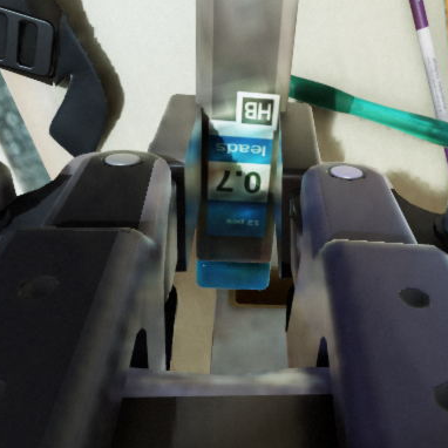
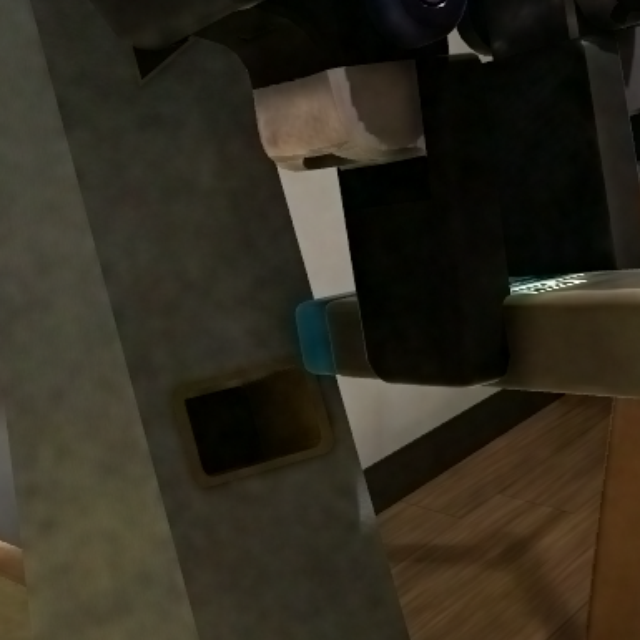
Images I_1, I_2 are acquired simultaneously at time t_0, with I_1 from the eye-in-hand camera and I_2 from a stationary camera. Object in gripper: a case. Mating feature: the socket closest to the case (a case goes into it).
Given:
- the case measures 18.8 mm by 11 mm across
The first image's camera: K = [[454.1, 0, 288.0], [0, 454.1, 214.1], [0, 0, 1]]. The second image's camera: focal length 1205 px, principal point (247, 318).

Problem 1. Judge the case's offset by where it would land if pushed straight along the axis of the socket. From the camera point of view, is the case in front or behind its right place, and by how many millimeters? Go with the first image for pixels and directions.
In front, 10.6 mm
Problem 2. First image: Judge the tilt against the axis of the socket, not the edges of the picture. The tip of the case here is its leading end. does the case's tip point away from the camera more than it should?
no
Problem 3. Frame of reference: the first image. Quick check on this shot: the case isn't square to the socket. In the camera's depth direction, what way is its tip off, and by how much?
Toward the camera, 11.6°
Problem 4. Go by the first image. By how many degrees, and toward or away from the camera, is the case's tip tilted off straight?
11.6 degrees, toward the camera.
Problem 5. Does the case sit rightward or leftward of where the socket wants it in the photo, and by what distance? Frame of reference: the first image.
Leftward, 11.1 mm
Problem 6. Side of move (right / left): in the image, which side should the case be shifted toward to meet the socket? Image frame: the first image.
Right
